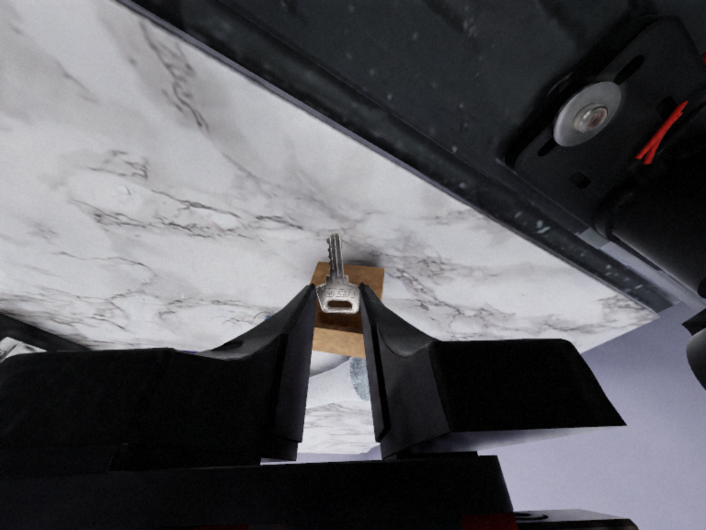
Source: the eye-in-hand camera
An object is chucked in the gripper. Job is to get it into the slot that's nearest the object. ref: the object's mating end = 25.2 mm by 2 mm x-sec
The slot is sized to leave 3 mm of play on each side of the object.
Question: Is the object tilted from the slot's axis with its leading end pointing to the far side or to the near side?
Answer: near side
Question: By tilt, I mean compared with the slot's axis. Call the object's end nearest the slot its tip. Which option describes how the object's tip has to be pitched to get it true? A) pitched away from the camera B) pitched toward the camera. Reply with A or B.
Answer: A
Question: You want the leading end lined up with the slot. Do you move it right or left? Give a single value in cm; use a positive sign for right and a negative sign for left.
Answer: 0.0
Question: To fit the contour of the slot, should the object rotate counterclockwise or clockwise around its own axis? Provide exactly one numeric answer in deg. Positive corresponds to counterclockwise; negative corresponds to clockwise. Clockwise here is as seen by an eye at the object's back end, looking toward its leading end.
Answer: -5
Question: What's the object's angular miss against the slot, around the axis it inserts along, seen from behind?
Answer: 5 degrees counterclockwise
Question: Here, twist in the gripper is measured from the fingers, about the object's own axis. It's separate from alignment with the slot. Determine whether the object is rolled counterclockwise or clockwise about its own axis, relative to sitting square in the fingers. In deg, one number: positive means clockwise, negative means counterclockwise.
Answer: 7
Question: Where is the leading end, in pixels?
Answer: (340, 312)
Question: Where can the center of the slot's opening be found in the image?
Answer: (340, 320)
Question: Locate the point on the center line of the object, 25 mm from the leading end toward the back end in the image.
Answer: (337, 277)
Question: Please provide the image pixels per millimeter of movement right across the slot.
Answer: 1.6
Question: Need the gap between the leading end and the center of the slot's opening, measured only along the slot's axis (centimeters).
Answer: 0.8
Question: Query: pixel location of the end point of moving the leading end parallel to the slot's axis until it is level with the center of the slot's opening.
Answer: (341, 319)
